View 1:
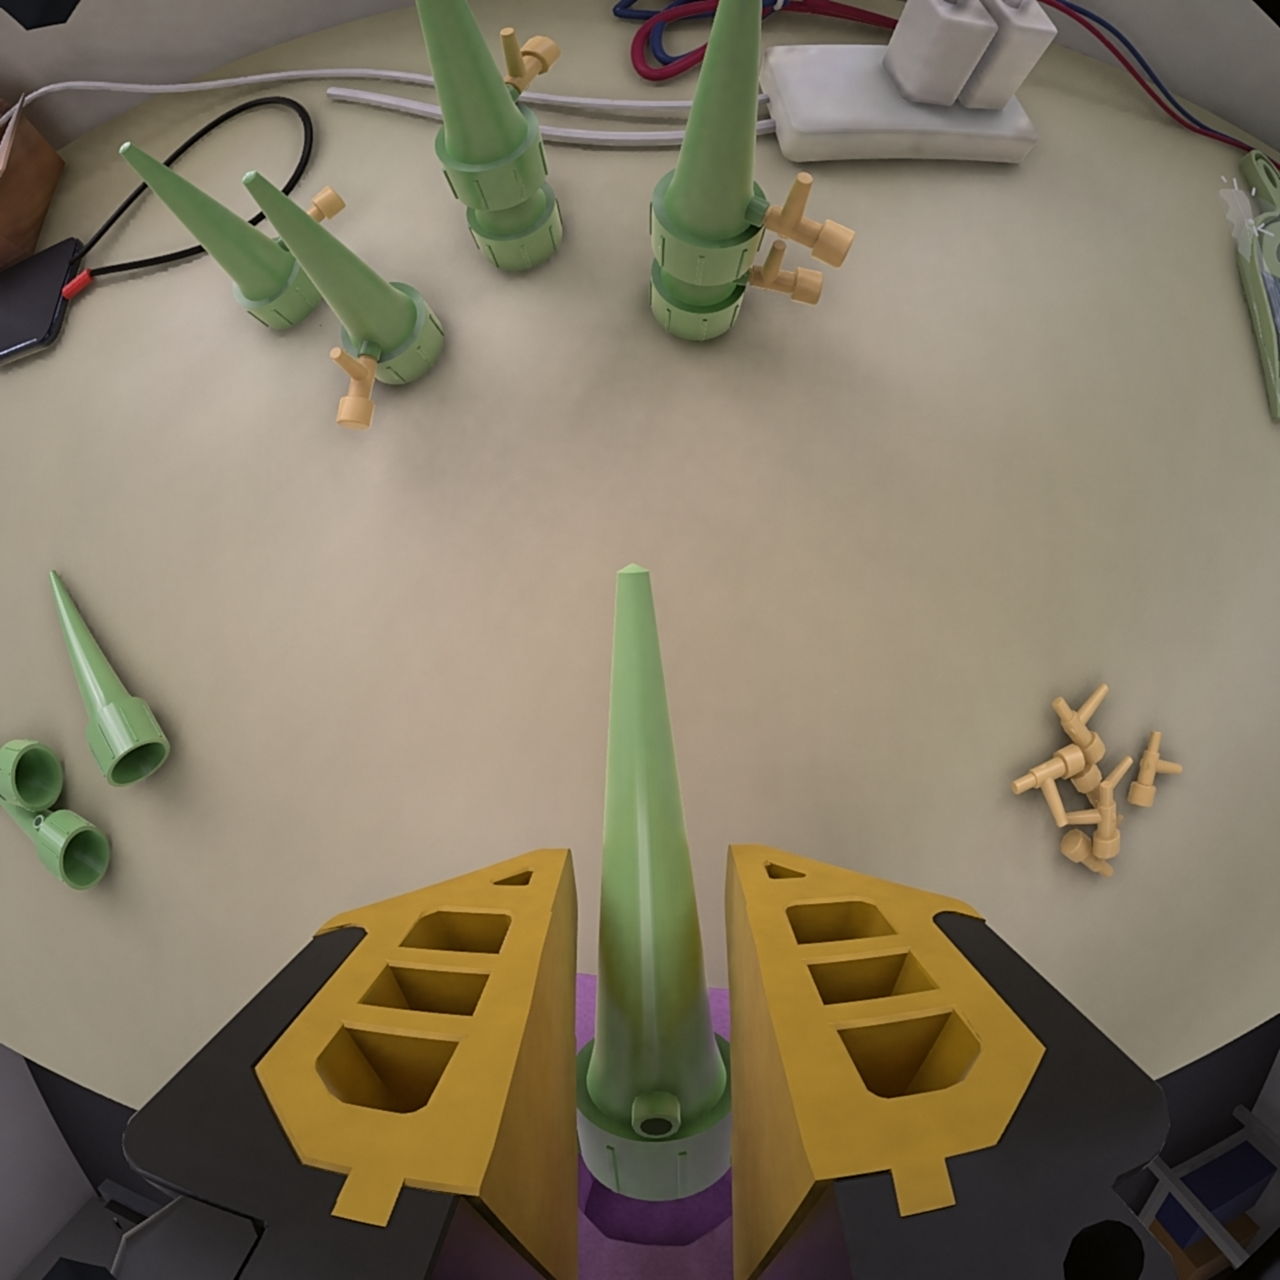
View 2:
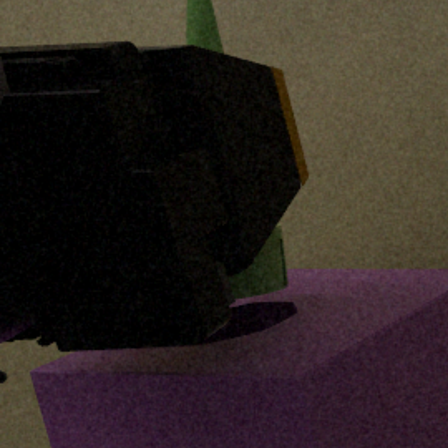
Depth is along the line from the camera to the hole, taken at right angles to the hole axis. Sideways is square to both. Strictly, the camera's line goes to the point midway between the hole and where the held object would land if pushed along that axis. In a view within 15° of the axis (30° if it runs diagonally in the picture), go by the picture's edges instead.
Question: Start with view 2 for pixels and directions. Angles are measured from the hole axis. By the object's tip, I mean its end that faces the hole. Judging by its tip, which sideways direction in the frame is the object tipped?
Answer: Left

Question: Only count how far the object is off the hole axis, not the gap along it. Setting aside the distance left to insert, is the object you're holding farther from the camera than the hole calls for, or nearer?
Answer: Farther

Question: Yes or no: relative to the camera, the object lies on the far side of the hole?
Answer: Yes

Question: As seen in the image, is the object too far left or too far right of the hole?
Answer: Too far right

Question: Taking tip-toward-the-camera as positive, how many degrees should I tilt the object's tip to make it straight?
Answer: -6.5 degrees

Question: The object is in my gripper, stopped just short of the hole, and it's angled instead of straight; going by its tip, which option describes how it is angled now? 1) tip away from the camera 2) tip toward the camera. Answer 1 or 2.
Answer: 2
